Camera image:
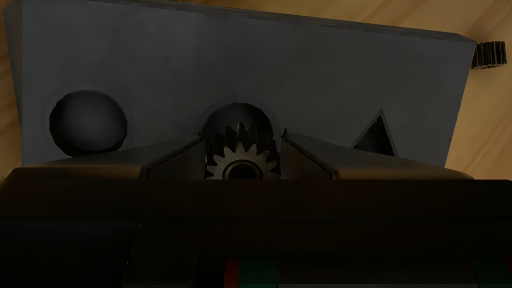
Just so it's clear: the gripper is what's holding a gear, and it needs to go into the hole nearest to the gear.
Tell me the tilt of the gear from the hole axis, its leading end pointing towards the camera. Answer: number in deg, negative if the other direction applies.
1
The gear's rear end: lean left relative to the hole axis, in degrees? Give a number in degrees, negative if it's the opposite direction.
9
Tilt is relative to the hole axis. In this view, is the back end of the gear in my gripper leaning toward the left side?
Yes
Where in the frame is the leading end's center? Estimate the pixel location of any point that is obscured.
[243, 154]
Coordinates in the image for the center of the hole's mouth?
[237, 137]
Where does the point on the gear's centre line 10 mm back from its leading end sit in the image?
[242, 172]
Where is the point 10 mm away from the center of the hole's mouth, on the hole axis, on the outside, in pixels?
[241, 150]
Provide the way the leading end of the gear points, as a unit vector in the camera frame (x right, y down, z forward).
[0.00, -0.41, 0.91]
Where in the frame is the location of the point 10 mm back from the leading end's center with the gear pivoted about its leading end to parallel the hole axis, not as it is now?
[248, 170]
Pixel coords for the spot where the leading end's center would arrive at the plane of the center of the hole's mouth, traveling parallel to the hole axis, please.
[237, 137]
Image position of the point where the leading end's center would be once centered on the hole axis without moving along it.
[243, 154]
